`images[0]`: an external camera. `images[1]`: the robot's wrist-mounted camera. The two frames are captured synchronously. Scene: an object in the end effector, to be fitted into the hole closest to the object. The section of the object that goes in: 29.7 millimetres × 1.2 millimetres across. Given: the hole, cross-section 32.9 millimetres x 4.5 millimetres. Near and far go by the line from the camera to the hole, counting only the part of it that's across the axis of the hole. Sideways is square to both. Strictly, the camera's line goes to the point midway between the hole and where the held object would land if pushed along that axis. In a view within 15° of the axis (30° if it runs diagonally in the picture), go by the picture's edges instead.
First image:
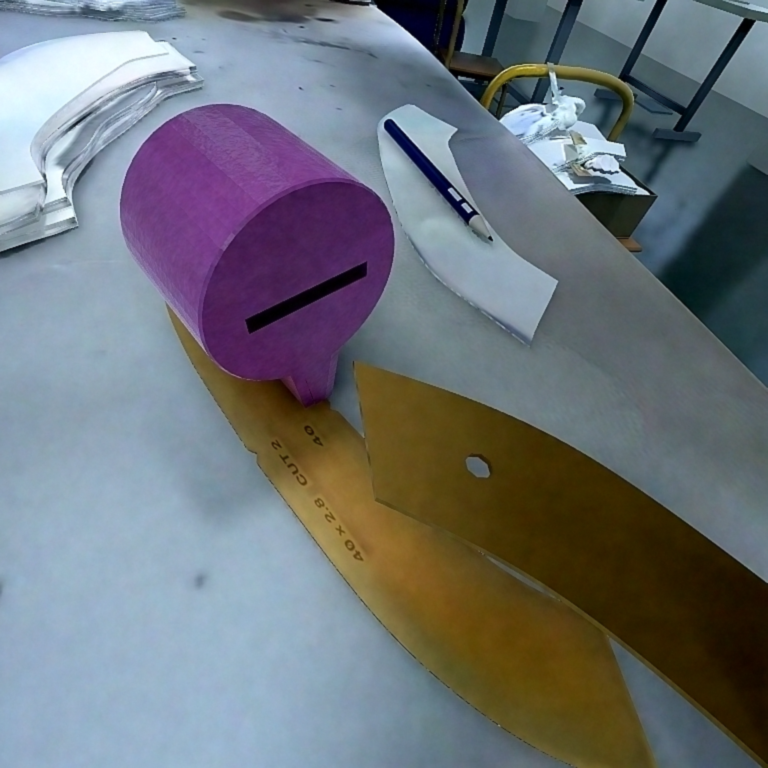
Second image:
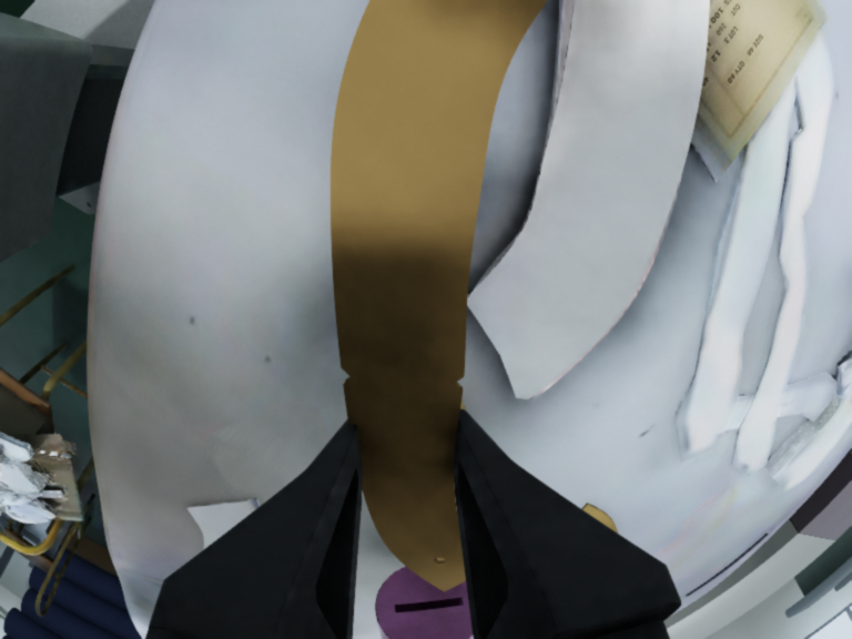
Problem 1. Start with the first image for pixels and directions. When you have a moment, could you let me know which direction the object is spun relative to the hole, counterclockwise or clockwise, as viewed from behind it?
Clockwise

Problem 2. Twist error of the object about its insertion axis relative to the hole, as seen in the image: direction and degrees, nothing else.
clockwise 12°

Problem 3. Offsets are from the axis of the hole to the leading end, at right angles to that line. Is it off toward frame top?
No

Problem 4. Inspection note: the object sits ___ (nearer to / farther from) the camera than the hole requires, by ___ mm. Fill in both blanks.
Nearer to, 4.6 mm

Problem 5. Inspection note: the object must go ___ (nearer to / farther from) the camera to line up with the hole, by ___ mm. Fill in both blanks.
Farther from, 4.6 mm

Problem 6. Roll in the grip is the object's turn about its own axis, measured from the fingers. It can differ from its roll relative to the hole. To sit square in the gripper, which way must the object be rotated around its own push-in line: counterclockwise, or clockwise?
It must be rotated counterclockwise, by 6 degrees.
